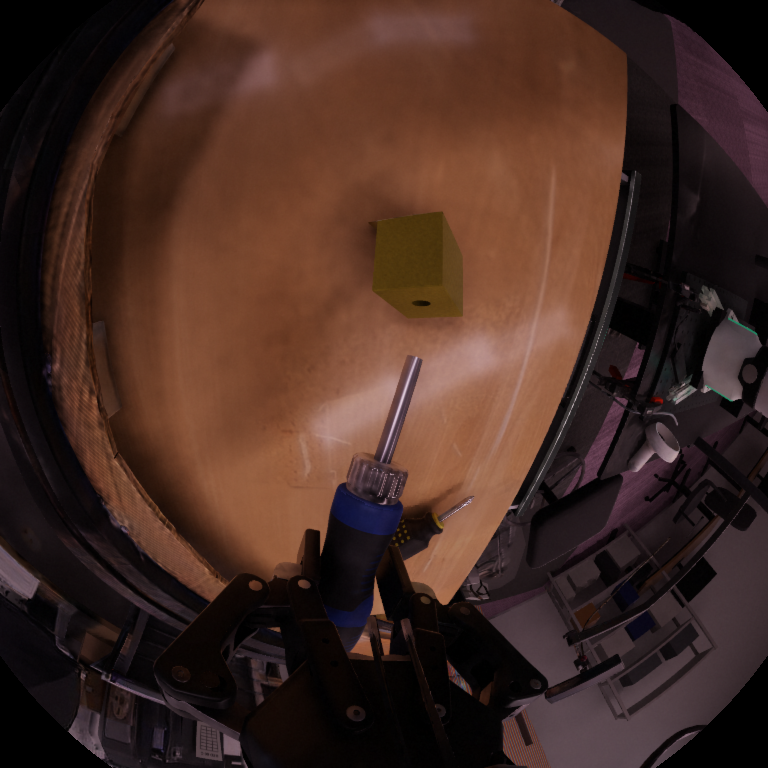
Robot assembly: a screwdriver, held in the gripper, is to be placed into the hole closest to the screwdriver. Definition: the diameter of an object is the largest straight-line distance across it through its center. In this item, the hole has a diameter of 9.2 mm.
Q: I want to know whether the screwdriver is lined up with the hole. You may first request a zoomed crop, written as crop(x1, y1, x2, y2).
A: crop(330, 250, 490, 410)
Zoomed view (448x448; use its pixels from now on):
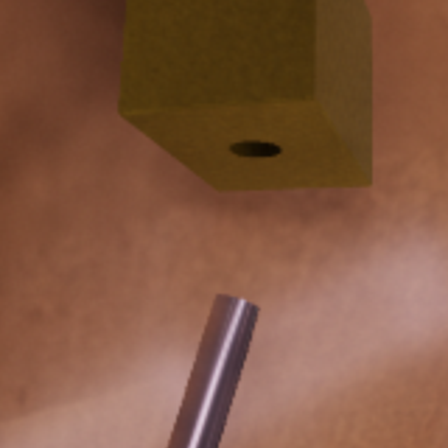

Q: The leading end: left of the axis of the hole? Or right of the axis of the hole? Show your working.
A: Leading end at (238,301), hole at (255,149)
Gap along the axis ≈ 25.5 mm
Pushed straight in, it lands at (244,157)
Its miss has a component of 10.3 px left
Scale that way ≈ 5.82 px/mm
Offset = 10.3 / 5.82 = 1.8 mm
Answer: Left

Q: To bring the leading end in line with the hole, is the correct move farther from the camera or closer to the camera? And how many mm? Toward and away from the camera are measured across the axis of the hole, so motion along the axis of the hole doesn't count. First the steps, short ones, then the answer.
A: Leading end at (238,301), hole at (255,149)
Gap along the axis ≈ 25.5 mm
Pushed straight in, it lands at (244,157)
Its miss has a component of 8.5 px farther from the camera
Scale that way ≈ 1.77 px/mm
Offset = 8.5 / 1.77 = 4.8 mm
Answer: Closer, 4.8 mm

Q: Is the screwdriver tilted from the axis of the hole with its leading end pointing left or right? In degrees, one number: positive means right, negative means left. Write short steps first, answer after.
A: Leading end at (238,301)
20 mm back along its center line: (202,414)
If it were straight, that would be at (231,419)
The difference has a component of 28.9 px left
At about 5.96 px/mm, that's 28.9 / 5.96 = 4.8 mm
Its tail end leans asin(4.8 / 20) = 14° that way, so its leading end points right
Answer: 14

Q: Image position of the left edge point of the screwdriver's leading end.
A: (215,294)

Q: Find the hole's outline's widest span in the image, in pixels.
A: 54 px

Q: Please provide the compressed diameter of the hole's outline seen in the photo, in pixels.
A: 16 px

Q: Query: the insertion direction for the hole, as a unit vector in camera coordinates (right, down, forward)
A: [0.06, -1.00, 0.06]

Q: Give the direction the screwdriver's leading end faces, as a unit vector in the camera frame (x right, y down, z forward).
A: [0.30, -0.95, 0.05]

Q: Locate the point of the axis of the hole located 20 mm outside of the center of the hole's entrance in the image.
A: (250,264)

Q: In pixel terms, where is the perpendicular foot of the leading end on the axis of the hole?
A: (248,297)

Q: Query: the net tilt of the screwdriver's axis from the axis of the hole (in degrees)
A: 14°
